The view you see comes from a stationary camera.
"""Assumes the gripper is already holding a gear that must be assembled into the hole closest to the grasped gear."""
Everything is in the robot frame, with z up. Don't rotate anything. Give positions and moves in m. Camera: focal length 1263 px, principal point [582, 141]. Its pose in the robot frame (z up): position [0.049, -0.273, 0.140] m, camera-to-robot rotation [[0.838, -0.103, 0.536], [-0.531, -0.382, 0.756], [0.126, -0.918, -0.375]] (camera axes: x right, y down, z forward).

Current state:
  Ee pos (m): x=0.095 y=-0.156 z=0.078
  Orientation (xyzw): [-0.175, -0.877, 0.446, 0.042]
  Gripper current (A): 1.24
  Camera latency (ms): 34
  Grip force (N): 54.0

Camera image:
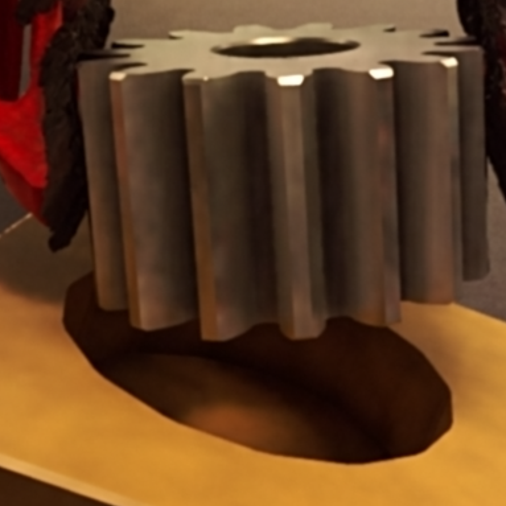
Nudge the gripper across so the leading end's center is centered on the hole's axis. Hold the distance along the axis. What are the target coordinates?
x=0.094 y=-0.158 z=0.078

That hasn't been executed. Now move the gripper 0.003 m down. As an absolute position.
x=0.095 y=-0.156 z=0.075
